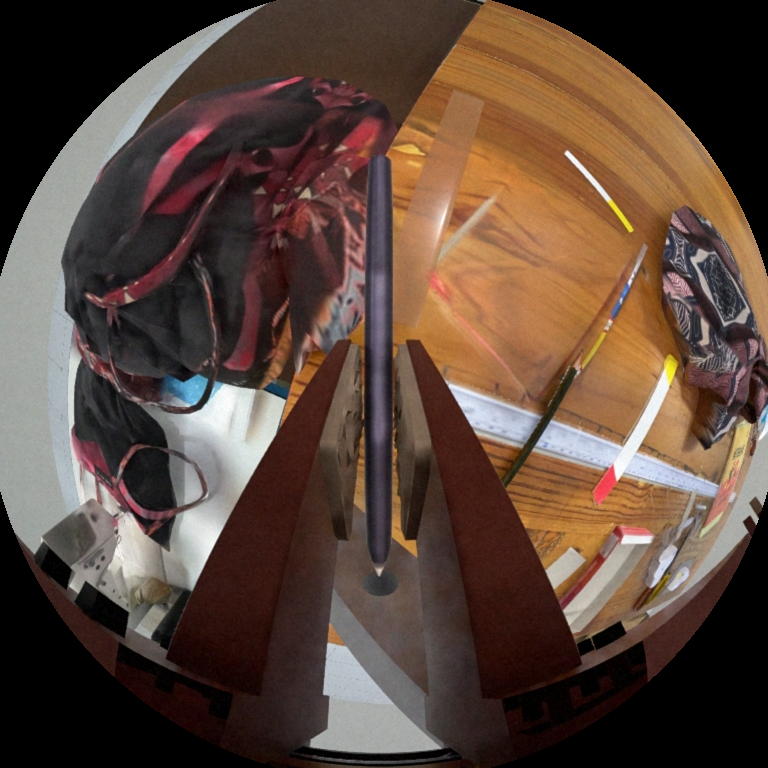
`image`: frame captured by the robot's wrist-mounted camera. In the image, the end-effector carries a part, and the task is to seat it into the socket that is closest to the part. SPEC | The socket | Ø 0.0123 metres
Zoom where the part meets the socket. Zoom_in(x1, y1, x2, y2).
zoom_in(310, 530, 430, 650)
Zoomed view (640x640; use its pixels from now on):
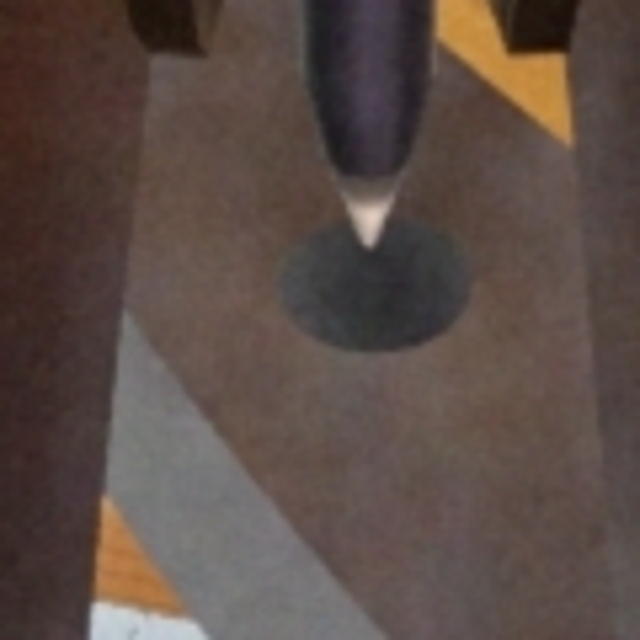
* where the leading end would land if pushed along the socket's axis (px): [369, 251]
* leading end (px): [368, 242]
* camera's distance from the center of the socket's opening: 10.1 cm
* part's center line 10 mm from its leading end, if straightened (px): [365, 139]
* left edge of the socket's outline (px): [275, 282]
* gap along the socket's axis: 0.9 mm
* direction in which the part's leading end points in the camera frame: [0.00, 0.99, 0.13]
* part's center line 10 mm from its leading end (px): [368, 138]
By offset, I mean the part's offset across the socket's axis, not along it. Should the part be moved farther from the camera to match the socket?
No
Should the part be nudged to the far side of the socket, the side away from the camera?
No
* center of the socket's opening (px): [374, 281]
